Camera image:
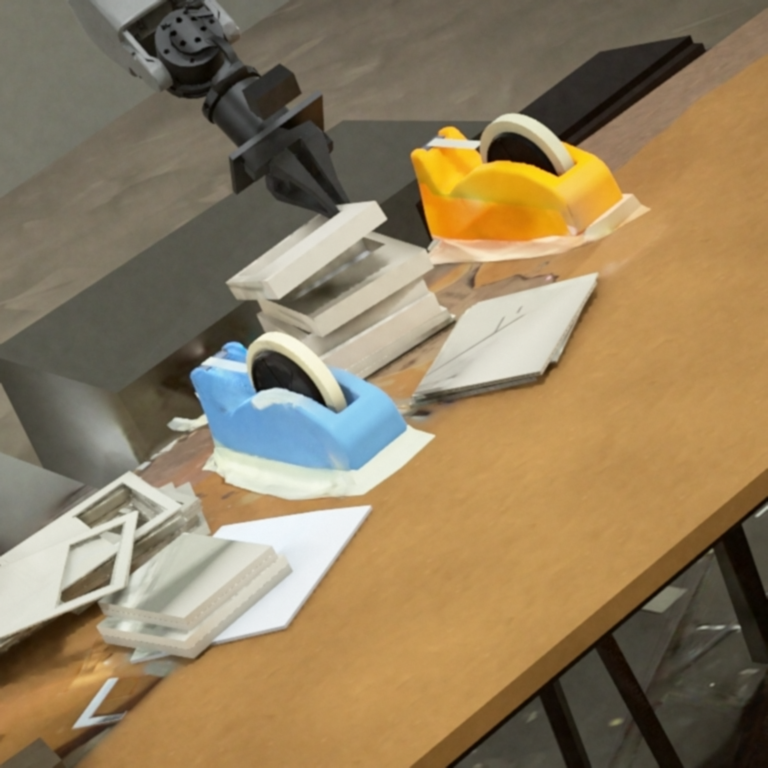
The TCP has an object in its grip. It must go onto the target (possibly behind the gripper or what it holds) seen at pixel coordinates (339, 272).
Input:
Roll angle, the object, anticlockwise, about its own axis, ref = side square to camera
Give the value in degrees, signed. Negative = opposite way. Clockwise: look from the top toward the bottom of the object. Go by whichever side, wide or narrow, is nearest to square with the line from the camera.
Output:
16

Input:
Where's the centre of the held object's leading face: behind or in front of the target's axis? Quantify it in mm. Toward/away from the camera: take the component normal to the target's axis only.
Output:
Unclear from this view: somewhere between 10.0 mm in front and 1.0 mm behind. A closer look or another angle would help.

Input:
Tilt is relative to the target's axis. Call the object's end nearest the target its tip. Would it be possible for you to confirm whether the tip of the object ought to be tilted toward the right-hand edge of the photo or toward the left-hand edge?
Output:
It ought to be tilted toward the left-hand edge.

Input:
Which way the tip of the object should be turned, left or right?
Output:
It should be turned to the left.

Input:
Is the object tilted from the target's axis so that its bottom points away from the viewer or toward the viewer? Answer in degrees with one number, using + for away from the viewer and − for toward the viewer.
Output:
-10

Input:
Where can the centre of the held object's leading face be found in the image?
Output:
(311, 260)

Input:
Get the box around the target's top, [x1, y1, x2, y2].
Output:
[254, 228, 426, 318]

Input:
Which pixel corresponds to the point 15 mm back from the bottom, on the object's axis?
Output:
(301, 245)

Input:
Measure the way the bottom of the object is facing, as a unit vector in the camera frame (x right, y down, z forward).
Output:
[0.54, 0.81, 0.21]

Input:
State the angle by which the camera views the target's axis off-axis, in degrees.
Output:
70°

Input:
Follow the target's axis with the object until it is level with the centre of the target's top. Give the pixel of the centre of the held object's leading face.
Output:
(321, 282)

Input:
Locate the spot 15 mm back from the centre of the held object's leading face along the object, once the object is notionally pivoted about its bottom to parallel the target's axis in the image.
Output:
(304, 245)
